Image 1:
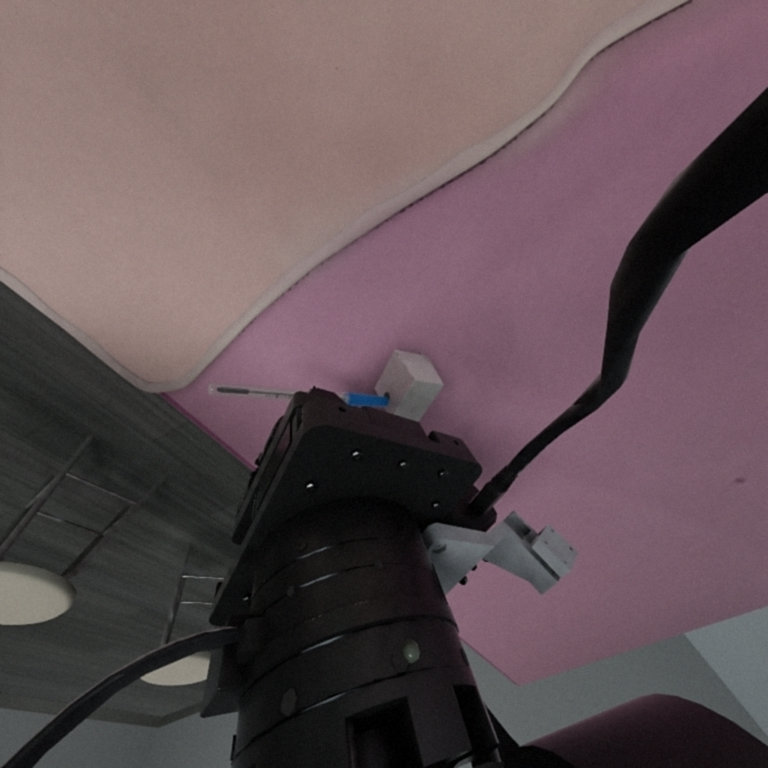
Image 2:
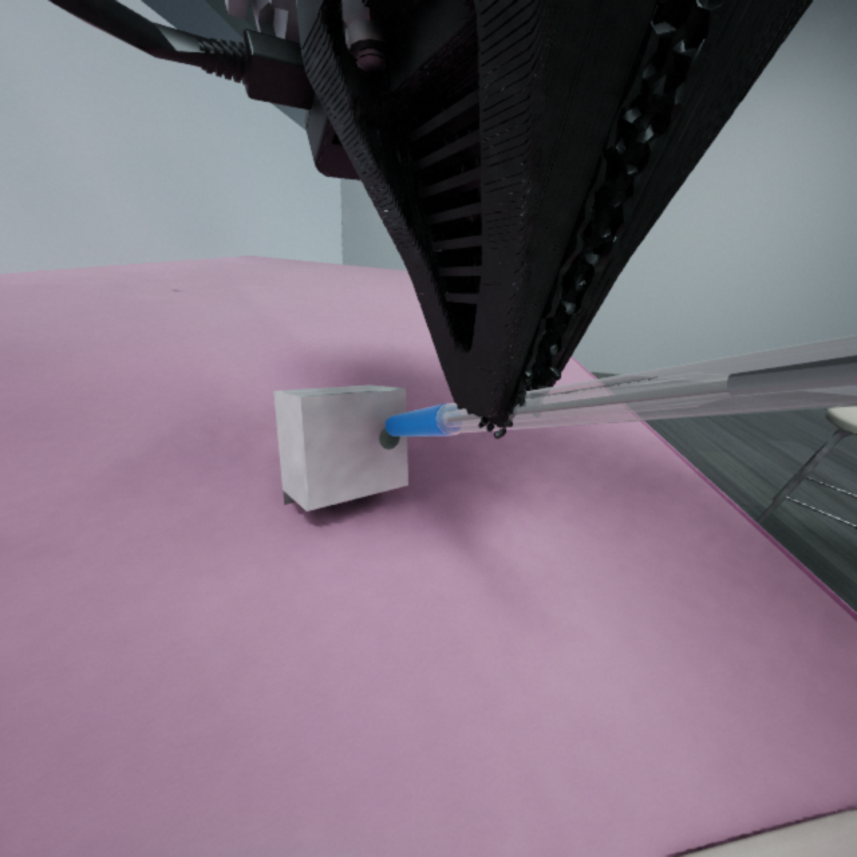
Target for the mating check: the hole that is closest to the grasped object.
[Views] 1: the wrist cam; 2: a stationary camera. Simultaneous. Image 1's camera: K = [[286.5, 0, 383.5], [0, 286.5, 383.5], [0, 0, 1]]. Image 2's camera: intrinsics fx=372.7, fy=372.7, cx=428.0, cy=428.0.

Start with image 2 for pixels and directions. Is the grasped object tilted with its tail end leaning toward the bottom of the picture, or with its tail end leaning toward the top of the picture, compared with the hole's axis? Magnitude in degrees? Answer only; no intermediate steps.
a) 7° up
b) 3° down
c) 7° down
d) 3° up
a
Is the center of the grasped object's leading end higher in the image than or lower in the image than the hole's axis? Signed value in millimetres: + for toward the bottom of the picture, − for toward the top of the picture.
-4.6
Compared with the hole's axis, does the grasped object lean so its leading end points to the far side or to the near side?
far side
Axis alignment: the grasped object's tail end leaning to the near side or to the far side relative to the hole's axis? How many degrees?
near side, 12°
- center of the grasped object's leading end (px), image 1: [385, 401]
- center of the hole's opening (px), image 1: [386, 397]
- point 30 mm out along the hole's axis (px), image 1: [353, 394]
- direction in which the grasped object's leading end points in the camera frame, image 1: [0.68, 0.10, 0.72]
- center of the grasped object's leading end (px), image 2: [394, 426]
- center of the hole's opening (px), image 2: [389, 437]
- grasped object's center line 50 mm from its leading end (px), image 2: [467, 417]
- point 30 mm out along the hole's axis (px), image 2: [438, 452]
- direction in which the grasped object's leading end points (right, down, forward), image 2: [-0.46, 0.04, 0.89]
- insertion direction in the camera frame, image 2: [-0.60, -0.14, 0.78]
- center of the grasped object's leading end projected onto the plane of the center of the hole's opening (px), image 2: [390, 425]
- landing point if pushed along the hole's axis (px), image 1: [388, 402]
